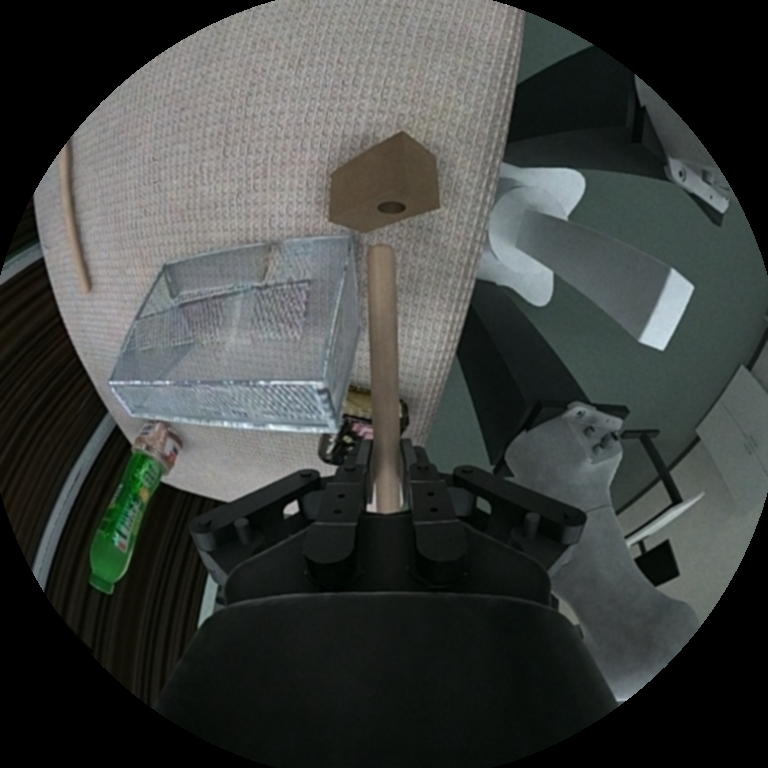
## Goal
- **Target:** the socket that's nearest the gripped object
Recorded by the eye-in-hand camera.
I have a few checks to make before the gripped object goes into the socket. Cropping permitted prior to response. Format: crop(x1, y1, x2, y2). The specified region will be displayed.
crop(270, 140, 470, 340)
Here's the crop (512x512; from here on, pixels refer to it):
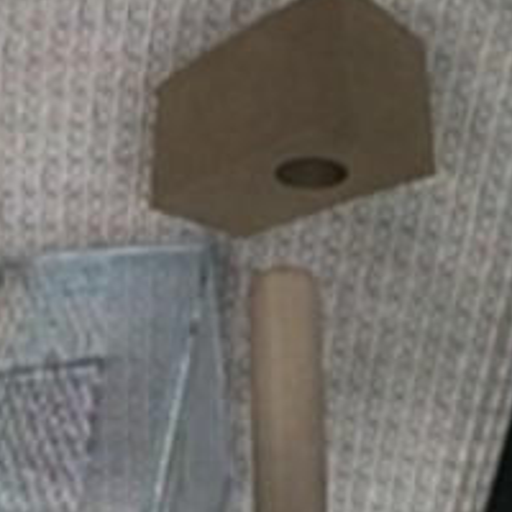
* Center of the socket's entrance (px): [311, 173]
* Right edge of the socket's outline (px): [348, 174]
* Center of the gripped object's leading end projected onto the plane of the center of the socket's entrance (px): [283, 164]
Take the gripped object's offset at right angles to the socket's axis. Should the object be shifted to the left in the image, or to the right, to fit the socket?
It should be shifted to the right.
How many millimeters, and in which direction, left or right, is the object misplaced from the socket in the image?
6.2 mm, left
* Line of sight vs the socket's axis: 62 degrees
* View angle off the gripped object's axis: 69 degrees
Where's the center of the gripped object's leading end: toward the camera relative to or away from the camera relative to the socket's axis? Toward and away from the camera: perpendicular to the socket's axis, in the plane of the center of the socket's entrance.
Toward
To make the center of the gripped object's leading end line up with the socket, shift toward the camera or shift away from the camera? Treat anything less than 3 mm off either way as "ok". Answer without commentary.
Away
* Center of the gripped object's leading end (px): [283, 270]
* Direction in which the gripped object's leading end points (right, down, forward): [-0.03, -0.99, -0.14]
